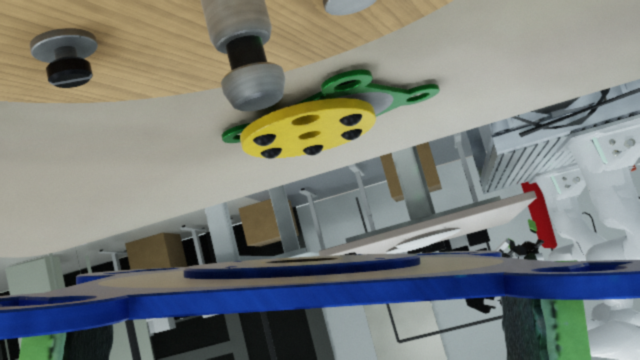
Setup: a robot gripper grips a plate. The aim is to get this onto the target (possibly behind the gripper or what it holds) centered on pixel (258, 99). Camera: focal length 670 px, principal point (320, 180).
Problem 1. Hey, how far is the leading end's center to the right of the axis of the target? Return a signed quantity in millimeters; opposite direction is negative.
0.5
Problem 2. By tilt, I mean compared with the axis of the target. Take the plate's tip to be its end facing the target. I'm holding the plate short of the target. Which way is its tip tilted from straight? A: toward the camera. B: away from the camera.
A
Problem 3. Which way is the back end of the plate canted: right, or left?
It's canted left.
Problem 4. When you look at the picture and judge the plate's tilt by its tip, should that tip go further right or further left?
The tip should go further left.
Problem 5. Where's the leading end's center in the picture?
(302, 259)
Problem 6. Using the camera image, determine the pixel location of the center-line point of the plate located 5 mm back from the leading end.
(303, 287)
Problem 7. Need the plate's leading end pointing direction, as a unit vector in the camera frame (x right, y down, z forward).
[-0.05, -1.00, 0.08]
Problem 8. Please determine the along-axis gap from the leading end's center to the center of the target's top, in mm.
31.0 mm
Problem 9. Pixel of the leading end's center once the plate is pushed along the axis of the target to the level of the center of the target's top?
(261, 98)
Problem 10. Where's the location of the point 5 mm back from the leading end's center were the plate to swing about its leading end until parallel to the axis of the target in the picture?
(309, 286)
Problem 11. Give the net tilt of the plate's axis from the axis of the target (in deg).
13 degrees
